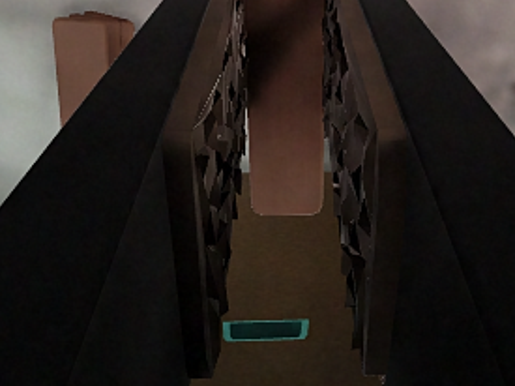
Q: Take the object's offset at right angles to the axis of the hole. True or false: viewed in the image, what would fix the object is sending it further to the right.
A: False
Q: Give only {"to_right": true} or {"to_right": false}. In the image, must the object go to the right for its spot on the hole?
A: {"to_right": false}
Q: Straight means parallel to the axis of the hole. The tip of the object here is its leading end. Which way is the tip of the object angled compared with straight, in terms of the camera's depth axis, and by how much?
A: Toward the camera, 3.9°
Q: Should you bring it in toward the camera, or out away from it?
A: Out away from it
